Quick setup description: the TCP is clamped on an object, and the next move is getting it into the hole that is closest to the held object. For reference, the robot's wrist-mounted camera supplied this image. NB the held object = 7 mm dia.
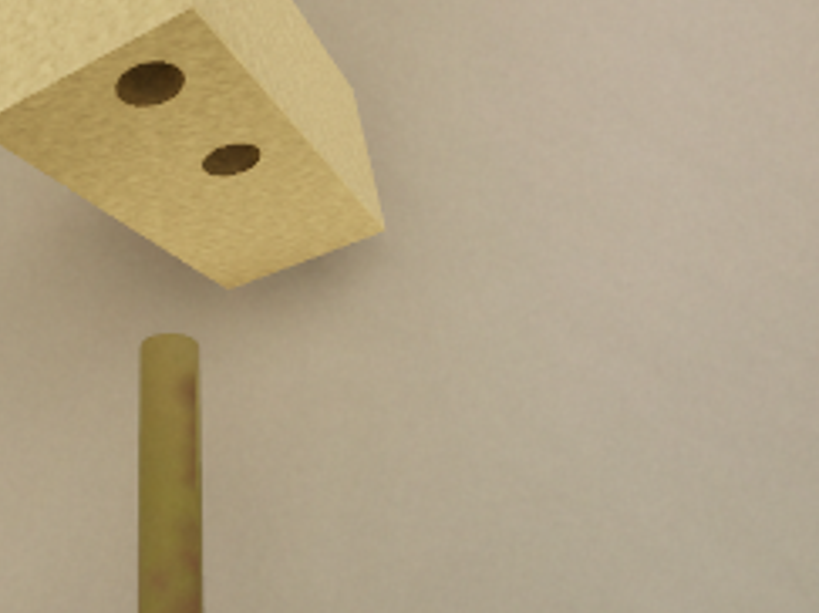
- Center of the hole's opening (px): [150, 85]
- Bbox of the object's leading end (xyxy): [139, 331, 200, 357]
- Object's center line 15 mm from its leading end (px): [170, 470]
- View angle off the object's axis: 64.9 degrees
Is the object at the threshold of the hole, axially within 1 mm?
No
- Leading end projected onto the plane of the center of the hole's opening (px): [128, 116]
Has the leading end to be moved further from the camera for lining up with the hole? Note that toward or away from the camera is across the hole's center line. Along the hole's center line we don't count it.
No
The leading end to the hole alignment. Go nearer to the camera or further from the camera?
Nearer
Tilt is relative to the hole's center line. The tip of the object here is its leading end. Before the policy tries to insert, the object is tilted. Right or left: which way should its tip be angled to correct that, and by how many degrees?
Left, 9.0 degrees
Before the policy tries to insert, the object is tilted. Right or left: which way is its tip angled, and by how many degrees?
Right, 9.0 degrees
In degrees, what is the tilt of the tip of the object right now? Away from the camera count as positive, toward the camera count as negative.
+5.9°
